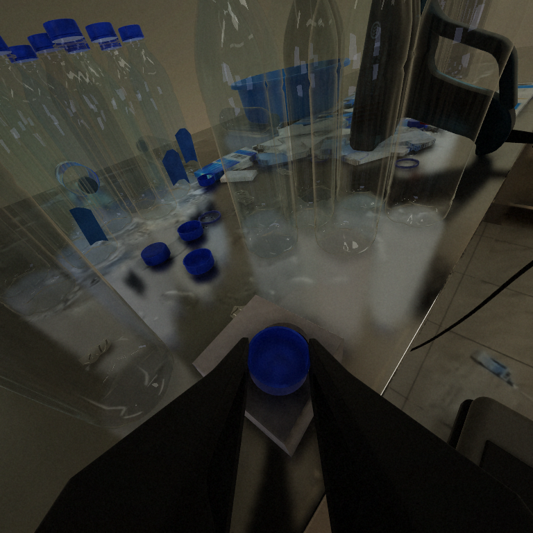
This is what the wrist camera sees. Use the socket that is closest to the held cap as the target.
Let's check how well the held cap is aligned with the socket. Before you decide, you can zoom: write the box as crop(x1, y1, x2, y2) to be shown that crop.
crop(140, 280, 370, 510)
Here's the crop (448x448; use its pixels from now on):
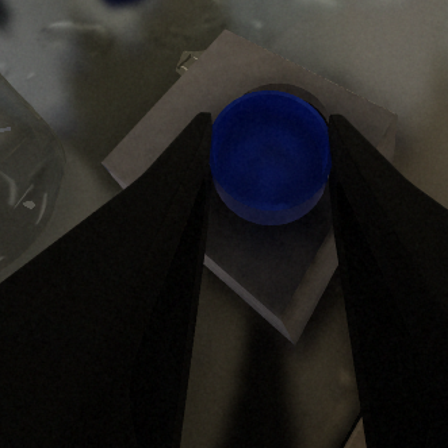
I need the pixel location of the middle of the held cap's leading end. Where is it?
(269, 165)
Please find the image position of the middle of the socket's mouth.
(275, 131)
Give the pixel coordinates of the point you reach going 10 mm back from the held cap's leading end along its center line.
(269, 146)
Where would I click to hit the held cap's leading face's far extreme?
(256, 114)
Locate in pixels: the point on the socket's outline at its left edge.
(220, 147)
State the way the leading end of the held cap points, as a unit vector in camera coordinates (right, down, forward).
[0.02, 0.73, 0.68]
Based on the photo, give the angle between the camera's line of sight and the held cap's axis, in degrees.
24°
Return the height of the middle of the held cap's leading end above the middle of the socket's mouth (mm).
7.7 mm
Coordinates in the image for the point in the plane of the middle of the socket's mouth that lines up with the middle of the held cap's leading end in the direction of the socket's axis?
(273, 178)
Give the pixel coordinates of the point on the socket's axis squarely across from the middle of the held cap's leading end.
(271, 117)
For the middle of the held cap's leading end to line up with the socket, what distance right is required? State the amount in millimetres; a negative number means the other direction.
3.9
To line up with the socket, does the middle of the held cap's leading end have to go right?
Yes
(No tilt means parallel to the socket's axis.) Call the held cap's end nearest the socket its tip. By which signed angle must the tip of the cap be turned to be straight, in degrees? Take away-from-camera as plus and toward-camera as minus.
-2°
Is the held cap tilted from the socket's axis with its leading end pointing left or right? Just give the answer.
Left
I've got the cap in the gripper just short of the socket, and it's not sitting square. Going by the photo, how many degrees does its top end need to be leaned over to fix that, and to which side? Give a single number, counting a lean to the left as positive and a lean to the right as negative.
8°
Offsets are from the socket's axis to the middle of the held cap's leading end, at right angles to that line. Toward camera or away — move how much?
12.6 mm away from the camera.
